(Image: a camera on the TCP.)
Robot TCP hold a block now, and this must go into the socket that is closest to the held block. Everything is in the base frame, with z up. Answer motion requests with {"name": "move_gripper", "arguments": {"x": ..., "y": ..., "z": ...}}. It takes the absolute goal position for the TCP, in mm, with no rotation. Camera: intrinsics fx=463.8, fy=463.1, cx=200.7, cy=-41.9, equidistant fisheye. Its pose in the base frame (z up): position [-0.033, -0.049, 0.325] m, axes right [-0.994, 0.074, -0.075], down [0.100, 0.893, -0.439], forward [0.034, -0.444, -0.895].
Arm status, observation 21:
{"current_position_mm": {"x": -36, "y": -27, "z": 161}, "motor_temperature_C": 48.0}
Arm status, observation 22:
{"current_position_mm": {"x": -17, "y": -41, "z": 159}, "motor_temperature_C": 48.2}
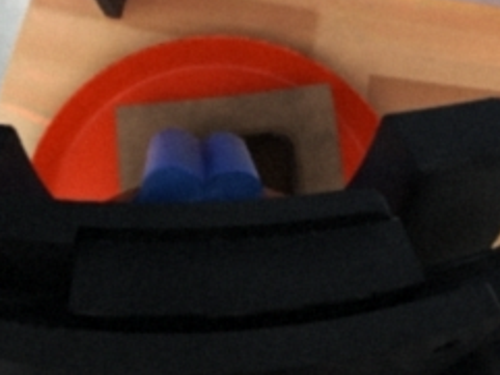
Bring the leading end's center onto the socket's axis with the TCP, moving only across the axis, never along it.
{"name": "move_gripper", "arguments": {"x": -38, "y": -38, "z": 159}}
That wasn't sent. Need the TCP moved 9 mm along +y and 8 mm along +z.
{"name": "move_gripper", "arguments": {"x": -17, "y": -32, "z": 167}}
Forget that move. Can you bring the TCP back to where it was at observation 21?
{"name": "move_gripper", "arguments": {"x": -36, "y": -27, "z": 161}}
